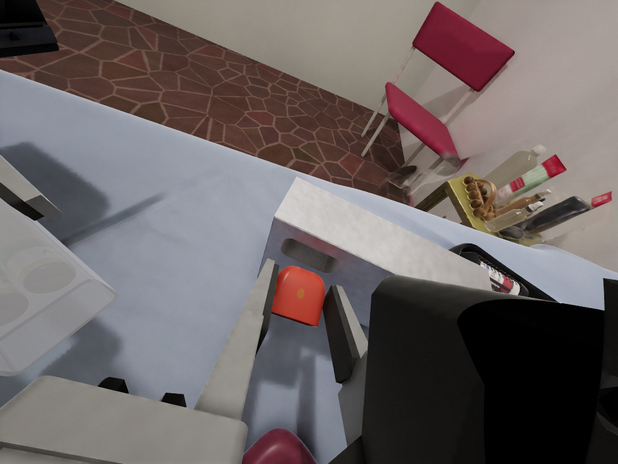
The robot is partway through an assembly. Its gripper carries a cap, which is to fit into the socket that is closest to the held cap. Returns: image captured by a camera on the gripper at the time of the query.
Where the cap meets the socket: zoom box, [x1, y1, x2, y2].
[260, 230, 380, 350]
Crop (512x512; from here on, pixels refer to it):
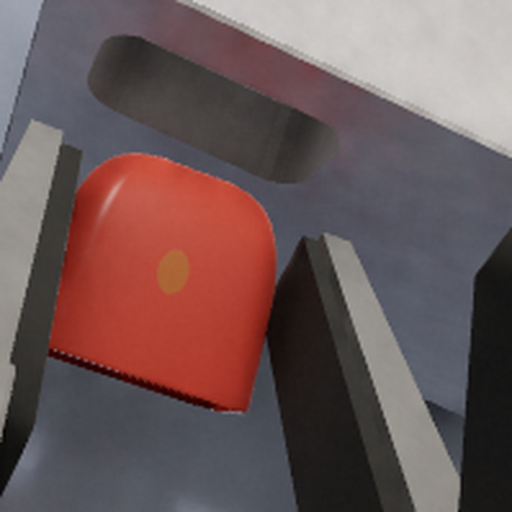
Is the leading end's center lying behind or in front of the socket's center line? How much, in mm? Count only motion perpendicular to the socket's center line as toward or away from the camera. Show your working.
Leading end at [187, 175], socket at [209, 114]
Gap along the axis ≈ 7.2 mm
Pushed straight in, it lands at [204, 129]
Its miss has a component of 15.5 px away from the viewer
Scale that way ≈ 3.55 px/mm
Offset = 15.5 / 3.55 = 4.4 mm
So: behind, 4.4 mm
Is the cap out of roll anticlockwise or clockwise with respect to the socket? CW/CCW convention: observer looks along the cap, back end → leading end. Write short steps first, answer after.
Across its leading end, its midline runs from [116, 149] to [256, 201]
Matched to the socket, that would run from [116, 150] to [257, 200]
So it's rolled about 2° clockwise
So: clockwise
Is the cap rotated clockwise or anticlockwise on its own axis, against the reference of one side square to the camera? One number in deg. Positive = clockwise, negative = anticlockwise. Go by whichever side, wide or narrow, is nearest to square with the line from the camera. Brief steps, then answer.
Across its leading end, its midline runs from [116, 149] to [256, 201]
Square to the camera, that would run from [115, 153] to [259, 197]
So it's rolled about 12° clockwise
So: 12
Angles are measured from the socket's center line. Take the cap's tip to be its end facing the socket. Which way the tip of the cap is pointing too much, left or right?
It points too much to the left.
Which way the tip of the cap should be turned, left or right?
It should be turned to the right.
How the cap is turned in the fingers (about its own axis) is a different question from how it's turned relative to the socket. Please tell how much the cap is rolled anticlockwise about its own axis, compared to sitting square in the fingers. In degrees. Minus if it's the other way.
2
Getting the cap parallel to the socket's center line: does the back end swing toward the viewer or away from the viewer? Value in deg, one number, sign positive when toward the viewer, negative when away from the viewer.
9
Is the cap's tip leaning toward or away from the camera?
It's leaning toward the camera.
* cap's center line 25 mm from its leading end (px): [127, 374]
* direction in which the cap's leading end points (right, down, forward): [0.27, -0.85, 0.44]
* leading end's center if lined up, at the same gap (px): [191, 161]
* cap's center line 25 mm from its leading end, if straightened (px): [116, 365]
